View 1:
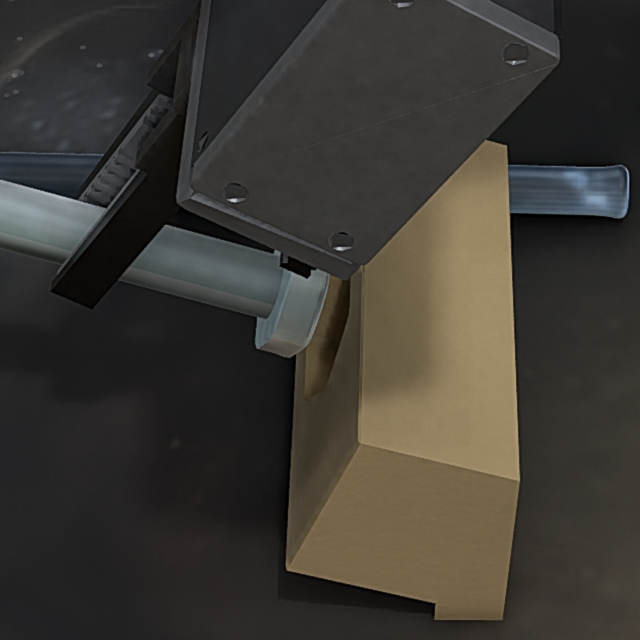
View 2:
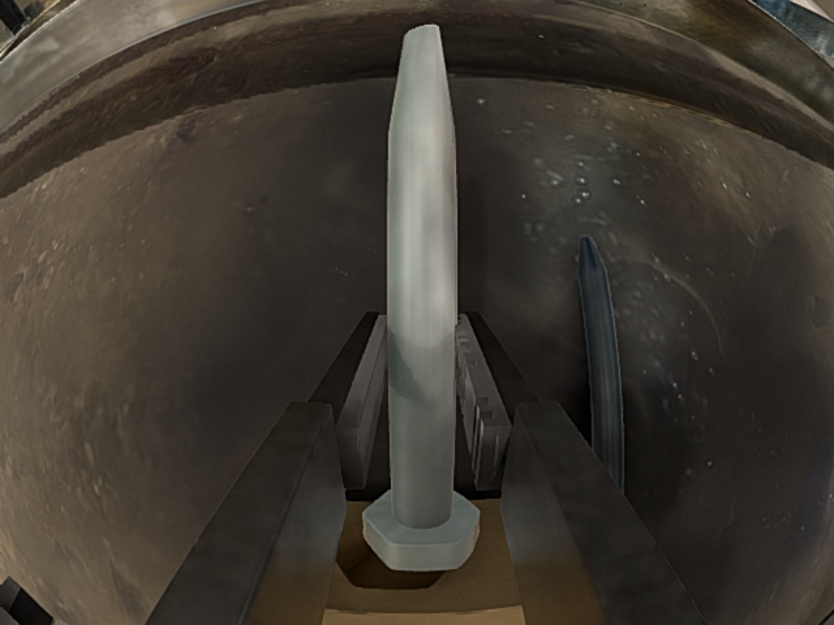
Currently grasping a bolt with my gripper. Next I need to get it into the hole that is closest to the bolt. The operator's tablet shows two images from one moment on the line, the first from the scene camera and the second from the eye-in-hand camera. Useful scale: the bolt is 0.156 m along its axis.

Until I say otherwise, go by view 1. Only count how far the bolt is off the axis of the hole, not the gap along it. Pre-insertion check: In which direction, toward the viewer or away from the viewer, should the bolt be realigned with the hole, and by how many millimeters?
Toward the viewer, 6 mm
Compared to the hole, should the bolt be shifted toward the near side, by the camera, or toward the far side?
Toward the near side, 6 mm.
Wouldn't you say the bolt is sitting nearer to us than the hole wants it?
No
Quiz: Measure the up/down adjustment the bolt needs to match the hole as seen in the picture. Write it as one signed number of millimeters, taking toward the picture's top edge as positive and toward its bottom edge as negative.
-7 mm
